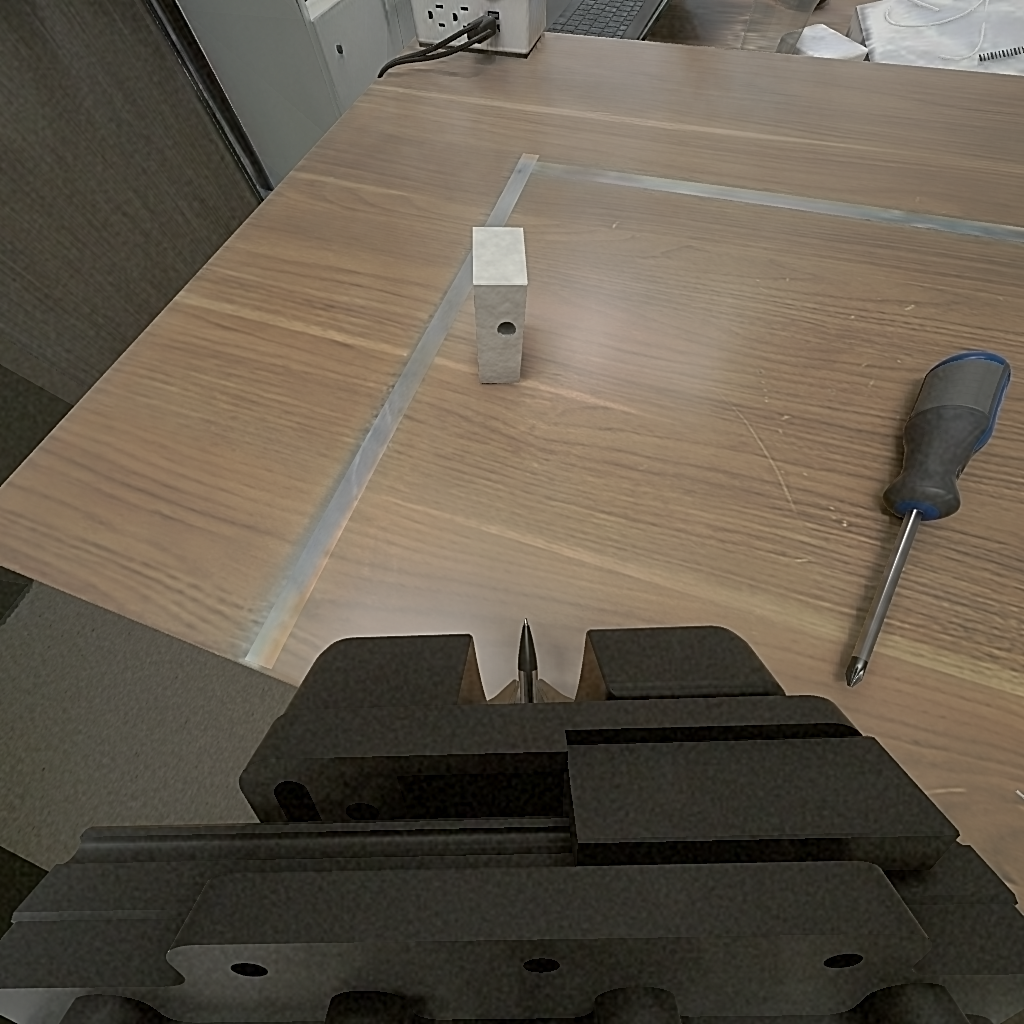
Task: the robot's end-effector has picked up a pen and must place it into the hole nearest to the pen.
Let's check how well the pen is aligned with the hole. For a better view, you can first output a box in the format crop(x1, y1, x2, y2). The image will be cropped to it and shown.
crop(220, 240, 800, 820)
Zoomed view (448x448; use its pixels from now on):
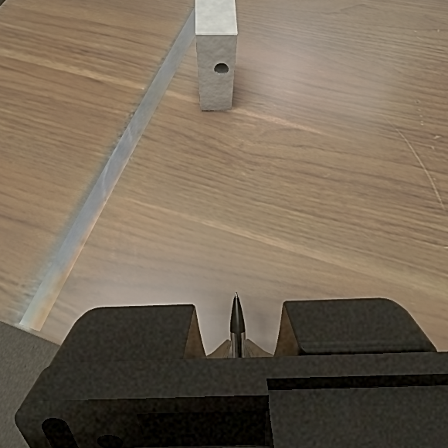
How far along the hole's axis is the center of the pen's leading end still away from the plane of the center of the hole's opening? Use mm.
161.1 mm
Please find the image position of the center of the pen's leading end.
x=236, y=291
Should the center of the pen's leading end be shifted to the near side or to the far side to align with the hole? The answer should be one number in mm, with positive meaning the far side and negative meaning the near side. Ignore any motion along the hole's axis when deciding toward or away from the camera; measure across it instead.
2.6
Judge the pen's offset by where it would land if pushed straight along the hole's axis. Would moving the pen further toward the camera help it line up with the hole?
No
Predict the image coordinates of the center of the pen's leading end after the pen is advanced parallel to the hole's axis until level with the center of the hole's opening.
x=223, y=66
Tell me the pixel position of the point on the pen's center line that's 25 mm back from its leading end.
x=238, y=341
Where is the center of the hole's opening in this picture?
x=221, y=69
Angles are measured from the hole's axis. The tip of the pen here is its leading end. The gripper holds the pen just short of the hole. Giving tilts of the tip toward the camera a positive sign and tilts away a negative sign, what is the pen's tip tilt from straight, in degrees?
+16°
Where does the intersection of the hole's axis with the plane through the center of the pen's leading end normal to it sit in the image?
x=232, y=292
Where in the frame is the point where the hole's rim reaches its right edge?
x=228, y=68
